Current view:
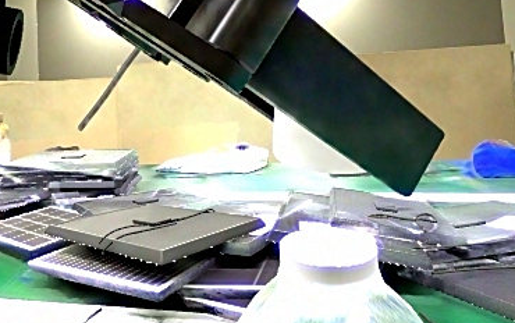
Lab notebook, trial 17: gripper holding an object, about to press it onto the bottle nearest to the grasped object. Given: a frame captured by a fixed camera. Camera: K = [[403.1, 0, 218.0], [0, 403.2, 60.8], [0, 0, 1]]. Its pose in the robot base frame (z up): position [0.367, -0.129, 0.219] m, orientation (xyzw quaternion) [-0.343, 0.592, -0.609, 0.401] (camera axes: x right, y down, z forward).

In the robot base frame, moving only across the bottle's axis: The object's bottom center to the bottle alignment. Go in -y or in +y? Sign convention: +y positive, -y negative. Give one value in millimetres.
3.1
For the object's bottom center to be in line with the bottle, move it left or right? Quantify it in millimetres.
2.5 mm left
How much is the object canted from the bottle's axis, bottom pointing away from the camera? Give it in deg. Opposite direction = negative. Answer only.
7
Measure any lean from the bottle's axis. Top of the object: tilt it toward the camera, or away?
Away
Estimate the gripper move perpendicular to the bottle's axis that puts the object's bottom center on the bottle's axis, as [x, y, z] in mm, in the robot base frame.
[0.2, 3.1, 0.0]
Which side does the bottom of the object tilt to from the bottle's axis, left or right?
Left
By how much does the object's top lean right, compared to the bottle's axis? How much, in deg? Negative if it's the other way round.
4
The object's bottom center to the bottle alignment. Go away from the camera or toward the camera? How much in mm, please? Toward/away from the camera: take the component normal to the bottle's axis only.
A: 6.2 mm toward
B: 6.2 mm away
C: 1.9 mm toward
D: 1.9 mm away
C
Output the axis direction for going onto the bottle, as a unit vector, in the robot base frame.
[0.00, 0.00, -1.00]
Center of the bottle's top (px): [326, 245]
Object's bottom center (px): [328, 155]
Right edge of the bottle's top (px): [377, 247]
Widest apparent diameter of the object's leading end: 114 px
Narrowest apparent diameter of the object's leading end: 33 px
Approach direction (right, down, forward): [0.06, 1.00, -0.06]
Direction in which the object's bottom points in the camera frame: [0.01, 1.00, 0.07]
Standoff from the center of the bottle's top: 28.0 mm
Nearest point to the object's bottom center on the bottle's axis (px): [320, 156]
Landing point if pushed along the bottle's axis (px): [334, 243]
